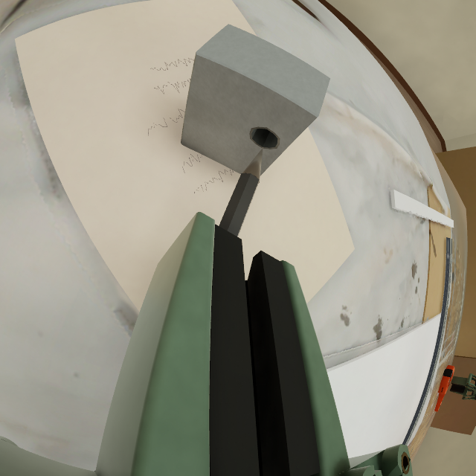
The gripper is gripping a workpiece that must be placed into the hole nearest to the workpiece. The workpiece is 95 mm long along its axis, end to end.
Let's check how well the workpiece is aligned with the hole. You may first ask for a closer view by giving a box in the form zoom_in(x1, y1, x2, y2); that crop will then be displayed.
zoom_in(180, 100, 310, 230)
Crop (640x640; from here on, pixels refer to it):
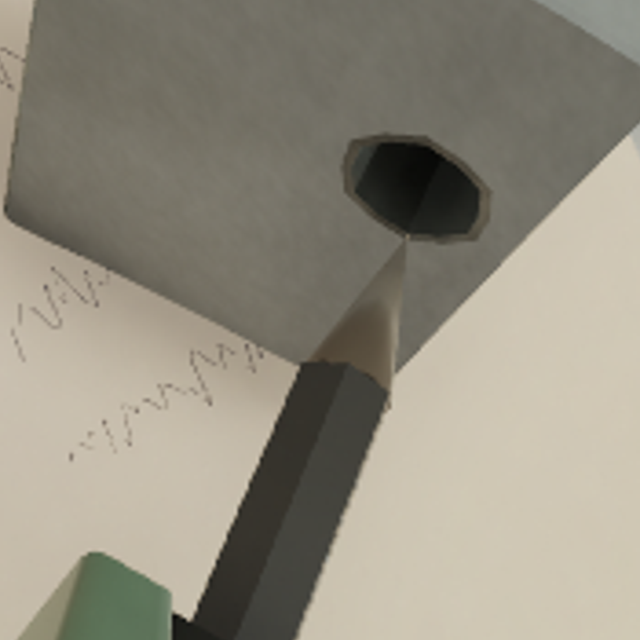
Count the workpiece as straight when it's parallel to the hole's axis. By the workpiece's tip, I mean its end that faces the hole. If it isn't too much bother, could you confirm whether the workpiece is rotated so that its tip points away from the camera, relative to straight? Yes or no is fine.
Yes
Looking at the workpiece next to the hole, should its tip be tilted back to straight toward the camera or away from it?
Its tip should be tilted back toward the camera.
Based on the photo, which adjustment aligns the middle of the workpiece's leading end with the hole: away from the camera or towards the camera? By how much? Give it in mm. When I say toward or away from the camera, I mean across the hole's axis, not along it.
towards, 1.6 mm
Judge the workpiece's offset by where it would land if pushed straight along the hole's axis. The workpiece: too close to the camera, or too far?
Too far
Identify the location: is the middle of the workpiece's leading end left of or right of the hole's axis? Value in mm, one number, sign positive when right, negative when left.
0.9
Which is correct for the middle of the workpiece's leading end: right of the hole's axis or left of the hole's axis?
right
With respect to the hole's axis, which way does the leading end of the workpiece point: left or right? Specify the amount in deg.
left, 2°
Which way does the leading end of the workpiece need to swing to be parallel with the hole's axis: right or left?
right
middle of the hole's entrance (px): (415, 190)
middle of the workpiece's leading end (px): (407, 235)
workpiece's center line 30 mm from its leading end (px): (266, 580)
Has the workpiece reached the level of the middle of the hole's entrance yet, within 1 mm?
no
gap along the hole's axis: 3.0 mm
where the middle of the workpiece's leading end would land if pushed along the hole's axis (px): (421, 207)
